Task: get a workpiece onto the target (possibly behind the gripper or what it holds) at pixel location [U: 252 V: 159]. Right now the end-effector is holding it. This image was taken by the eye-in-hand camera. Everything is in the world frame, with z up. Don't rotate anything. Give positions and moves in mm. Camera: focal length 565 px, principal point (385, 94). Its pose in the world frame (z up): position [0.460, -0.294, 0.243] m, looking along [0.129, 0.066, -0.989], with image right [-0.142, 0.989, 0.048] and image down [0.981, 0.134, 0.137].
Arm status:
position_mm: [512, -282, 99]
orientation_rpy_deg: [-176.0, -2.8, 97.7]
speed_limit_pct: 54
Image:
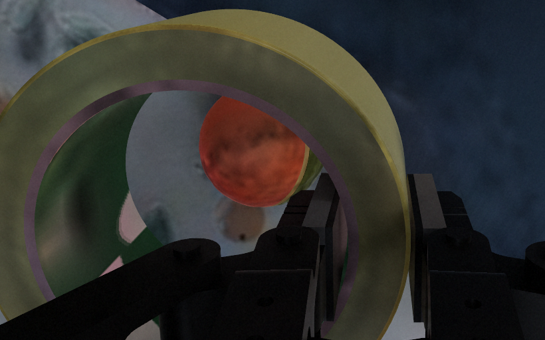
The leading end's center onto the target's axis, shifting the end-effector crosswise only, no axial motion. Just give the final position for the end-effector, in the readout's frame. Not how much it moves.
[512, -282, 99]
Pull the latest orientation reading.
[-176.0, -2.8, 97.7]
